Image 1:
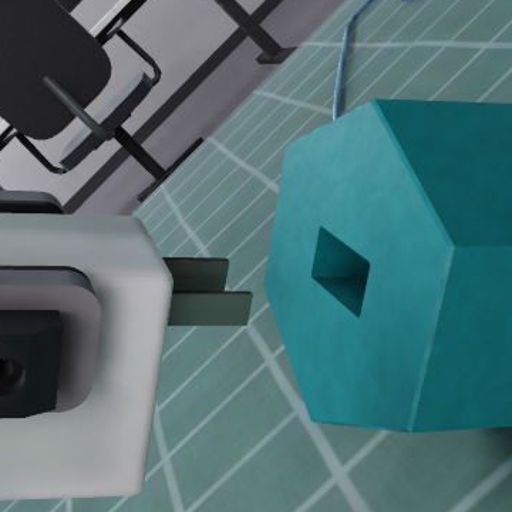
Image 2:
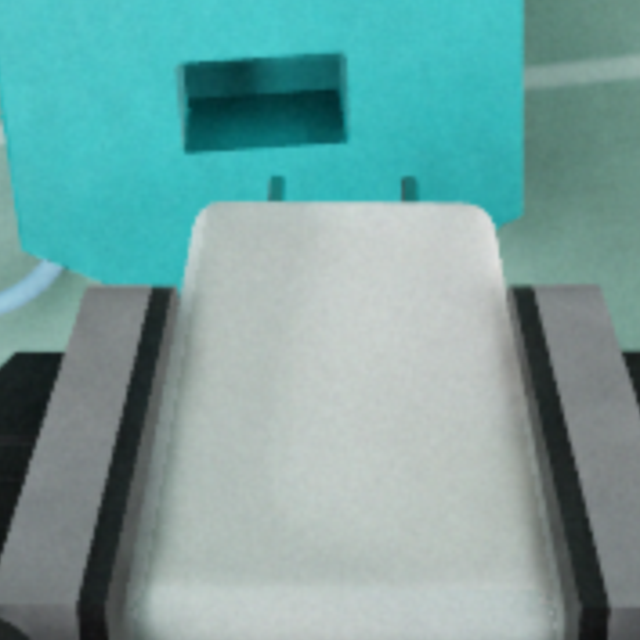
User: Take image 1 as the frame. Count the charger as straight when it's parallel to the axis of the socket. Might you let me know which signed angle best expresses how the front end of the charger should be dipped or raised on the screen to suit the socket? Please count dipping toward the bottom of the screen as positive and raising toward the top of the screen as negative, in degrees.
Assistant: -2°

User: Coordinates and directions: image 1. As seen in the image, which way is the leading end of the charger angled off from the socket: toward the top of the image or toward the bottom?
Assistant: bottom

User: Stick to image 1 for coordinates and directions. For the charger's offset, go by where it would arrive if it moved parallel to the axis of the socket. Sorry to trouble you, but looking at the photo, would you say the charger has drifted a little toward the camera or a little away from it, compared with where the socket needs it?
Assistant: toward

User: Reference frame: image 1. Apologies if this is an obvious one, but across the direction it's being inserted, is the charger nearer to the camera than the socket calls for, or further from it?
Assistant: nearer

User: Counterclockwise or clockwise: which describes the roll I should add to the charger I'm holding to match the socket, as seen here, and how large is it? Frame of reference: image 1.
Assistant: Counterclockwise, 3°.

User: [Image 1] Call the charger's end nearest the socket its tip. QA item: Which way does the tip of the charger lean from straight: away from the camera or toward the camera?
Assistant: The tip leans 4° toward the camera.

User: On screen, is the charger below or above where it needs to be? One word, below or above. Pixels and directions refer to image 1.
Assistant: below
